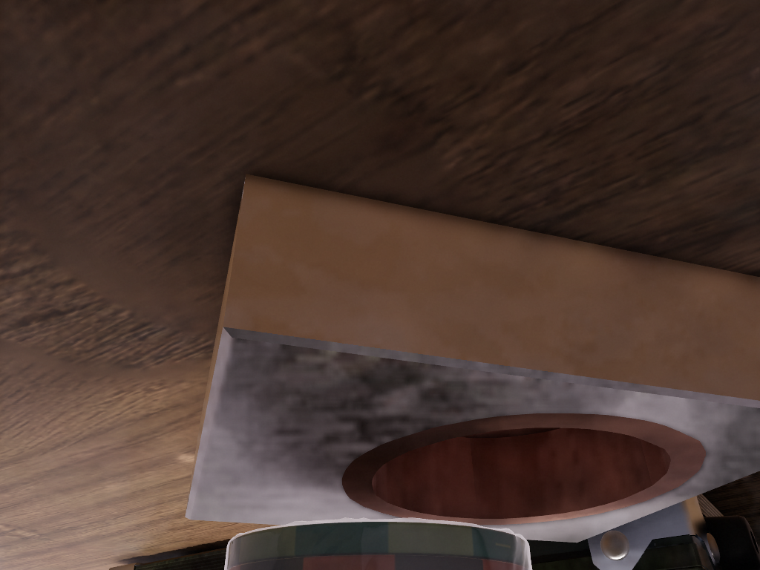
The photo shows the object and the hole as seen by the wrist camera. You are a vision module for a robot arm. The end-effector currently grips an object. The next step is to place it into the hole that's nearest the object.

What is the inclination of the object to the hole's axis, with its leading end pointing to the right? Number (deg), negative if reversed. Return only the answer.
1
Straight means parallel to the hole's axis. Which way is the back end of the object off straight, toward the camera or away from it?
Away from the camera, by 4°.
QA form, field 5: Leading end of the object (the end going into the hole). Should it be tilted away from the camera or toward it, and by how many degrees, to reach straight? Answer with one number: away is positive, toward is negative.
4°
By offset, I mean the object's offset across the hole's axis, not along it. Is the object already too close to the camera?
Yes
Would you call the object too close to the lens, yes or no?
Yes
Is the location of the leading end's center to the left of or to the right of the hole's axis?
left
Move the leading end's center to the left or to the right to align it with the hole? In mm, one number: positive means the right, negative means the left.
21
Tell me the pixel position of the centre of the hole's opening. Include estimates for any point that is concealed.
(516, 482)
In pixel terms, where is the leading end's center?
(378, 541)
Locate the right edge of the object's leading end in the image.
(529, 538)
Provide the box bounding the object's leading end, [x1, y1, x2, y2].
[228, 513, 527, 559]
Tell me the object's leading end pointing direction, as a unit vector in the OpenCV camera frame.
[0.00, -0.86, 0.51]
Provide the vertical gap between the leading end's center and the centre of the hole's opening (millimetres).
9
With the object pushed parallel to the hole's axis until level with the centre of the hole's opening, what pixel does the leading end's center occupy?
(377, 478)
